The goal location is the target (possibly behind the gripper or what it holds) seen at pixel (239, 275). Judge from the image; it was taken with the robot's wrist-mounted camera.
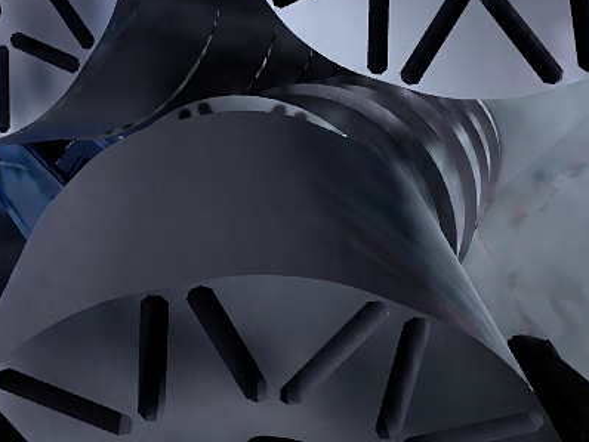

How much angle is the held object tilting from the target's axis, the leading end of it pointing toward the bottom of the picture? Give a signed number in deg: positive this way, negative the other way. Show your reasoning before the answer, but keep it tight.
Leading end at (237, 313)
20 mm back along its center line: (241, 411)
If it were straight, that would be at (186, 357)
The difference has a component of 53.8 px toward the bottom of the picture
At about 7.42 px/mm, that's 53.8 / 7.42 = 7.3 mm
Its back end leans asin(7.3 / 20) = 21° that way, so its leading end points toward the top of the picture
=> -21

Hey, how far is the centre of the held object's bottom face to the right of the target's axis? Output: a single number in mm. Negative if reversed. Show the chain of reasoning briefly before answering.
Leading end at (237, 313), target at (239, 275)
Gap along the axis ≈ 23.0 mm
Pushed straight on, it lands at (278, 278)
Its miss has a component of 39.2 px to the right
Scale that way ≈ 4.64 px/mm
Offset = 39.2 / 4.64 = 8.4 mm
=> 8.4

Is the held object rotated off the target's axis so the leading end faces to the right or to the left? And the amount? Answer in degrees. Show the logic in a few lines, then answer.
Leading end at (237, 313)
20 mm back along its center line: (241, 411)
If it were straight, that would be at (186, 357)
The difference has a component of 47.9 px to the right
At about 6.57 px/mm, that's 47.9 / 6.57 = 7.3 mm
Its back end leans asin(7.3 / 20) = 21° that way, so its leading end points to the left
=> left, 21°

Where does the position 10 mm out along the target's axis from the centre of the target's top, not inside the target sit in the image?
(220, 288)

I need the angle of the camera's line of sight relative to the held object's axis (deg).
39°

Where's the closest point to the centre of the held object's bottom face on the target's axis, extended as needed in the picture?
(192, 309)
